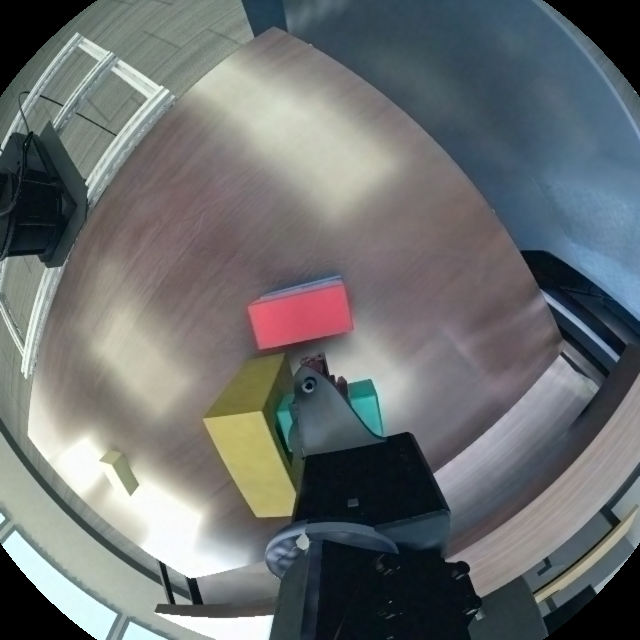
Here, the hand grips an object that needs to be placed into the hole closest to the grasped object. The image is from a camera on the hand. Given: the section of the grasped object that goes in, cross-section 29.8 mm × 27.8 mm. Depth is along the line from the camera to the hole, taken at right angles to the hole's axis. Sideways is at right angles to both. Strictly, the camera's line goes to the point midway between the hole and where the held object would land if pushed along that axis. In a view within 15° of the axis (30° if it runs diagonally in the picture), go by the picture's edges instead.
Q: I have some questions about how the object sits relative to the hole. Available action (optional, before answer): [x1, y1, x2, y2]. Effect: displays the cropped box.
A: [250, 330, 400, 480]
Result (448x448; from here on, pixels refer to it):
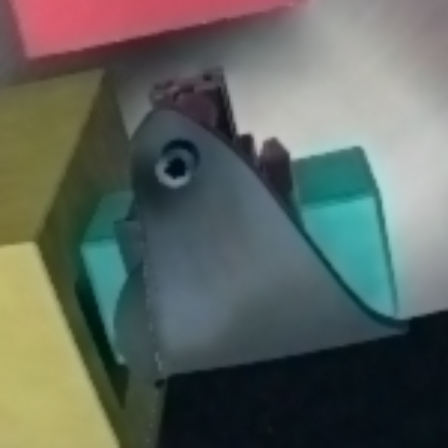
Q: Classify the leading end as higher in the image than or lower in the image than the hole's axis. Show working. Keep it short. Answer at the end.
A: Leading end at (107, 276), hole at (109, 310)
Gap along the axis ≈ 1.0 mm
Pushed straight in, it lands at (103, 277)
Its miss has a component of 33.0 px up in the image
Scale that way ≈ 4.51 px/mm
Offset = 33.0 / 4.51 = 7.3 mm
Answer: higher
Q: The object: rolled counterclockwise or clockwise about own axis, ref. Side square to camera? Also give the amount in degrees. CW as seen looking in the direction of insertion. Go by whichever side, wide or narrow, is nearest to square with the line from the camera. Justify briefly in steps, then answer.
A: Across its leading end, its midline runs from (90, 216) to (125, 333)
Square to the camera, that would run from (97, 211) to (119, 342)
So it's rolled about 26° counterclockwise
Answer: 26° counterclockwise
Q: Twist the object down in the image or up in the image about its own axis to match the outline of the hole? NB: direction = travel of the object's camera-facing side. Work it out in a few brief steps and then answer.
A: Across its leading end, its midline runs from (90, 216) to (125, 333)
Matched to the hole, that would run from (88, 220) to (126, 329)
So it's rolled about 6° up in the image
Answer: down
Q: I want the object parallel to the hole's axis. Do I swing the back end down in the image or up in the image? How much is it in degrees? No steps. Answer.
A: 1° up
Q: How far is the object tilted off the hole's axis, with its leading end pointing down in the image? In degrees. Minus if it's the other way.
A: -1
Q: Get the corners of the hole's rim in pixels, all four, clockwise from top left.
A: (97, 210), (137, 326), (123, 413), (73, 289)
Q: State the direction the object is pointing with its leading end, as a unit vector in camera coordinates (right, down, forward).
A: [-0.97, 0.21, 0.08]
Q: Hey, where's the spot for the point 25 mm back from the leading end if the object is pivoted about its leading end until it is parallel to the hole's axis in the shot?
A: (220, 257)
